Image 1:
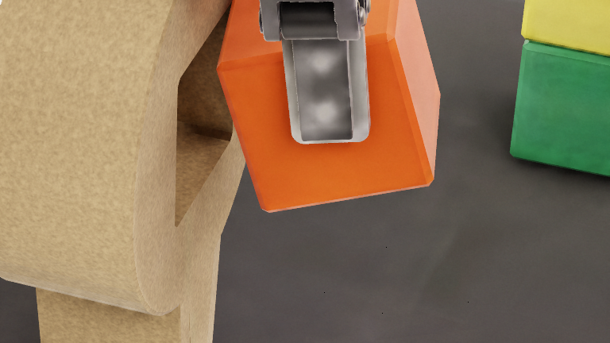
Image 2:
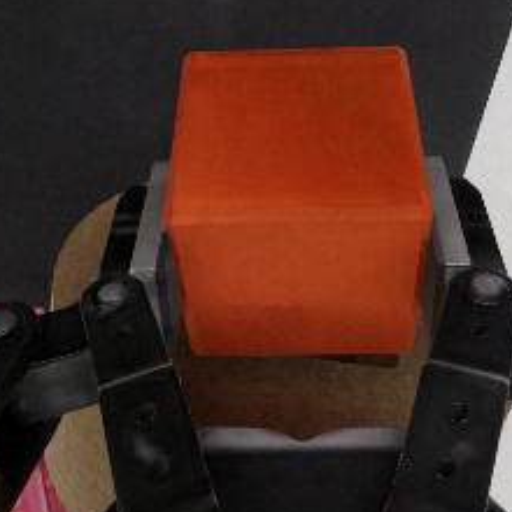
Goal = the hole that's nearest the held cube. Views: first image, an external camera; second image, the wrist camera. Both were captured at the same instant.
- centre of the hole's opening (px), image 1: [206, 111]
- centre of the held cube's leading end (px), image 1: [247, 97]
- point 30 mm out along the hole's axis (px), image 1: [306, 132]
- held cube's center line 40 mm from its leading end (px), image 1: [384, 72]
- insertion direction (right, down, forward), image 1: [-0.95, -0.21, 0.22]
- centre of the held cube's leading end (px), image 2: [299, 267]
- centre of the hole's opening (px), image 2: [291, 288]
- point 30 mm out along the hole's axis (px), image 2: [314, 190]
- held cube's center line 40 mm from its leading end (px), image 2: [296, 154]
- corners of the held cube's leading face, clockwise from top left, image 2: [206, 193], [390, 190], [411, 356], [192, 358]
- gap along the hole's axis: 12 mm
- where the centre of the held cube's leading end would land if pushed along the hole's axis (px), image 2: [290, 306]
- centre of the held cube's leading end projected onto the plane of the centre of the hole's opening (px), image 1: [207, 88]
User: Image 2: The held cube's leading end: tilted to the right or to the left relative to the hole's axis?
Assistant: right
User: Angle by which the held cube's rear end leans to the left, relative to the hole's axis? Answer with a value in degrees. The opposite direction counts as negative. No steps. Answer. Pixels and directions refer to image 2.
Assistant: 9
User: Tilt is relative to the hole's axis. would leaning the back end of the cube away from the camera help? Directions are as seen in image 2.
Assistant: yes
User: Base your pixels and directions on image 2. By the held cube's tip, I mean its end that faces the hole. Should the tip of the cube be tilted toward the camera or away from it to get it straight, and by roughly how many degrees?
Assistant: Toward the camera, 20°
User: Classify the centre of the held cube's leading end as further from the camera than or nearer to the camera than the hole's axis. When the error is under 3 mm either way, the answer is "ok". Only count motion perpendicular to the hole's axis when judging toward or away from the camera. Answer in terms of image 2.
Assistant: nearer
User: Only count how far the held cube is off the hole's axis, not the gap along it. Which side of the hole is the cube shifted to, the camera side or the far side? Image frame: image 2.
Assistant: The camera side, 7 mm.
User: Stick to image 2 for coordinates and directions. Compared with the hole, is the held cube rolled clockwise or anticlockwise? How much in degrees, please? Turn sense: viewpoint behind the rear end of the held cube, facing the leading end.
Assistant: 0 degrees
